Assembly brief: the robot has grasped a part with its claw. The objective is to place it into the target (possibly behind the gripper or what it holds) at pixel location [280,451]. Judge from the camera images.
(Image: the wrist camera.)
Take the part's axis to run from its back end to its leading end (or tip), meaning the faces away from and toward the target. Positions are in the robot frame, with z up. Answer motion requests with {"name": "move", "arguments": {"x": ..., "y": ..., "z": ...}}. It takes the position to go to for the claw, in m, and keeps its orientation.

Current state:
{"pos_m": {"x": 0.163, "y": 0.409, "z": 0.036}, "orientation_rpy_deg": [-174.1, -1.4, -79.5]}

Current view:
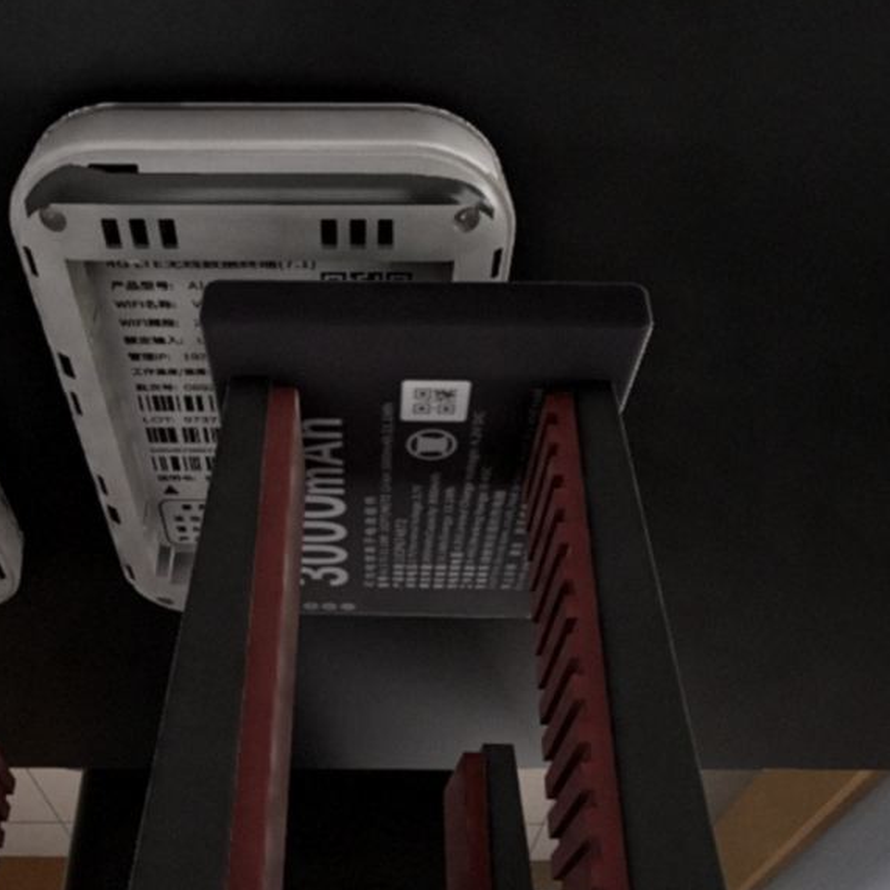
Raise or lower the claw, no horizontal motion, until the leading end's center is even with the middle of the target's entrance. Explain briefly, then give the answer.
Now at {"x": 0.163, "y": 0.409, "z": 0.036}
Move by {"x": 0.000, "y": 0.000, "z": -0.010}
x: 0.163 + 0.000 = 0.163
y: 0.409 + 0.000 = 0.409
z: 0.036 - 0.010 = 0.026
Answer: {"name": "move", "arguments": {"x": 0.163, "y": 0.409, "z": 0.026}}
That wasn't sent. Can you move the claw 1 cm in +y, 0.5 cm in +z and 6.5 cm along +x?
{"name": "move", "arguments": {"x": 0.228, "y": 0.419, "z": 0.041}}
